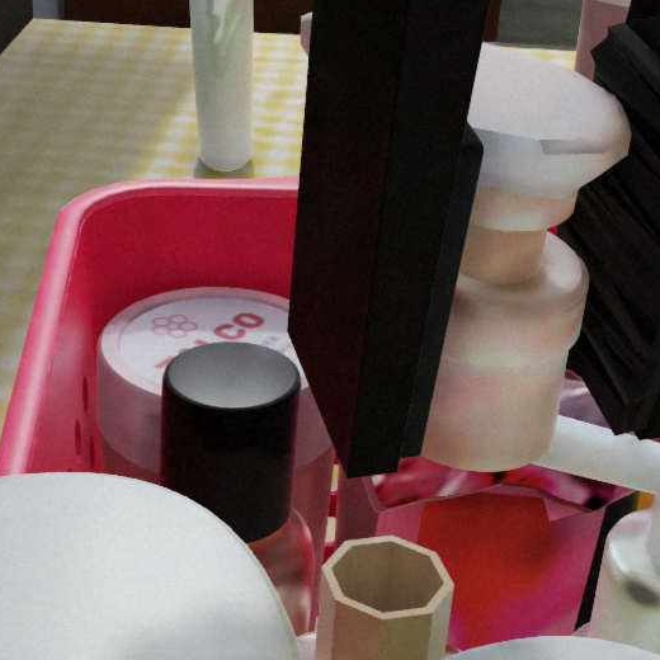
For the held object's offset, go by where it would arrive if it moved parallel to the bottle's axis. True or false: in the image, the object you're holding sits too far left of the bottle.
False

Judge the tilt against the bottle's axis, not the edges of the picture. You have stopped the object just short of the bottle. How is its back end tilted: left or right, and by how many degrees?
Right, 3°

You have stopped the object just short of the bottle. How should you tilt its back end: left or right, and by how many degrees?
Left, 3°

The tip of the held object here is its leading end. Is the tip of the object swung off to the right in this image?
No.

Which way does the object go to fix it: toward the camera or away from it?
Away from the camera, 4.7 mm.

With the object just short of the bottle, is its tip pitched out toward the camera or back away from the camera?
Back away from the camera
